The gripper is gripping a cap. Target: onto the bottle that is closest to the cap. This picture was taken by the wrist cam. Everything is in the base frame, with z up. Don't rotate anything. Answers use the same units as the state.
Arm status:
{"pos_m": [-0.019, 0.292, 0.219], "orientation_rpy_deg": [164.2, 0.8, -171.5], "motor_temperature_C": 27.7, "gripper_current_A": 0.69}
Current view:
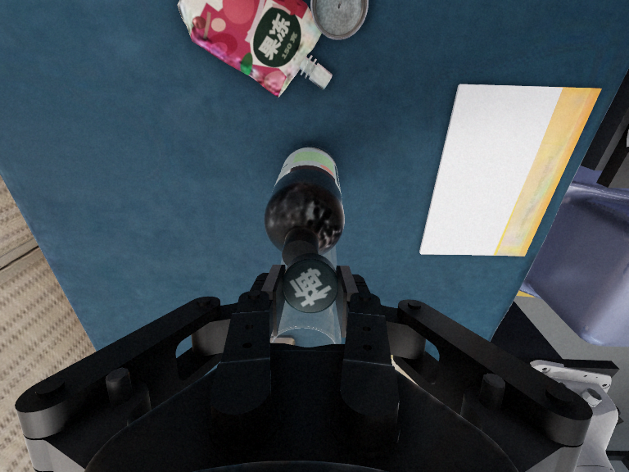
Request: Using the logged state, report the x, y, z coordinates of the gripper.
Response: [-0.019, 0.292, 0.219]

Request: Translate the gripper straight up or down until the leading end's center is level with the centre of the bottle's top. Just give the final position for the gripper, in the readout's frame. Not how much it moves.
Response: [-0.019, 0.292, 0.191]
